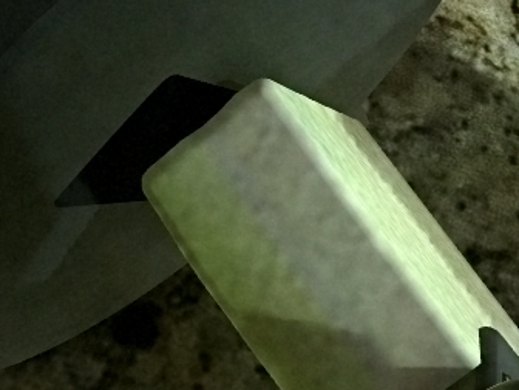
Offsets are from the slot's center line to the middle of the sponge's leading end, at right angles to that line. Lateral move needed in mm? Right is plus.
-7.4 mm

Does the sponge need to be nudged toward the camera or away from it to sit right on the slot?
Toward it

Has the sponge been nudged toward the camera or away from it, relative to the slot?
Away from it

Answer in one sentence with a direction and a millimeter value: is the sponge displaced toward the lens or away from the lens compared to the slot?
It is displaced 7.5 mm away from the lens.

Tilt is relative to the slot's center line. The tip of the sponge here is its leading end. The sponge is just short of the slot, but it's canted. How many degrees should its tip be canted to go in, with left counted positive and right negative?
+6.4°

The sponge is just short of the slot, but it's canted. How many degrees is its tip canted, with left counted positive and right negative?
-6.4°
